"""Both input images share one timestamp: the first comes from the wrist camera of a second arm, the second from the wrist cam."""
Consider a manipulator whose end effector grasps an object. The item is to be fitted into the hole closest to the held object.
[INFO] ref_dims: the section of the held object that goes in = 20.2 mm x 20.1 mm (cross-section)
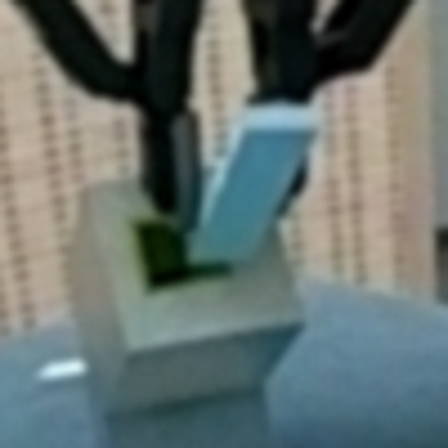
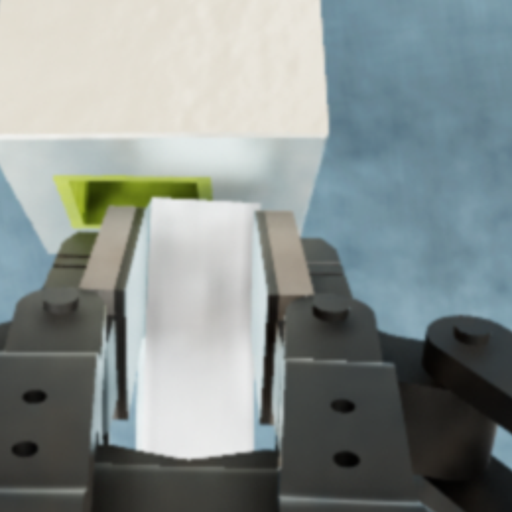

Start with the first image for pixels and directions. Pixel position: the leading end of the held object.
(218, 236)
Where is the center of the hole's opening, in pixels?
(180, 250)
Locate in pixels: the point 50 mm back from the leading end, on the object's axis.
(259, 154)
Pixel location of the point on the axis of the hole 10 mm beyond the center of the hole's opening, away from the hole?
(186, 235)
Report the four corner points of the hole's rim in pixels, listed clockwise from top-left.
(133, 224), (209, 212), (226, 276), (150, 289)
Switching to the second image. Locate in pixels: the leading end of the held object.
(198, 212)
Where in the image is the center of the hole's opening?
(137, 204)
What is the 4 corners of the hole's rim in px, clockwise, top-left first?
(66, 181), (198, 180), (199, 225), (84, 225)
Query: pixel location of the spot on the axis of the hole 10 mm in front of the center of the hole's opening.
(135, 254)
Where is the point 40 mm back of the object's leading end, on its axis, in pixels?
(198, 425)
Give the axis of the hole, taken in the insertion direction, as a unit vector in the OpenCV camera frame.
[0.00, -0.94, 0.34]
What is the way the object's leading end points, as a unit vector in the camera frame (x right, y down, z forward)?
[0.00, -0.94, 0.35]
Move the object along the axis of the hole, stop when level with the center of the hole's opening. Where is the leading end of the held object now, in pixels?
(198, 201)
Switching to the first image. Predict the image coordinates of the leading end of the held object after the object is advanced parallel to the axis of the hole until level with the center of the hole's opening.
(216, 239)
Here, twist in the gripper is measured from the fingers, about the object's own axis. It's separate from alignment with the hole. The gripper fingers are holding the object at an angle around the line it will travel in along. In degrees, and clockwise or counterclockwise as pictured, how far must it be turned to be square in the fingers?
9 degrees, counterclockwise
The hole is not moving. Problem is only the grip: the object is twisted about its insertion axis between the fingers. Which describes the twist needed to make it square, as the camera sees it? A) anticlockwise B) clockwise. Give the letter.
A
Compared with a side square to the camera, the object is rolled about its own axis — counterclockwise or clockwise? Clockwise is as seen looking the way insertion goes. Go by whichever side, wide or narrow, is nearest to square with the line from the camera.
counterclockwise
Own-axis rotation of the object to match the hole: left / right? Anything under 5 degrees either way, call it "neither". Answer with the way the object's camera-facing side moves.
right
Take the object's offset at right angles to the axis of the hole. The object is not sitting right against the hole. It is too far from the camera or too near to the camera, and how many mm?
Too far from the camera, by 8.0 mm.
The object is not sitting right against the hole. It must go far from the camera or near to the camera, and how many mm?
Near to the camera, by 8.0 mm.
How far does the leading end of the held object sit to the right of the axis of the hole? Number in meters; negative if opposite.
+0.0087
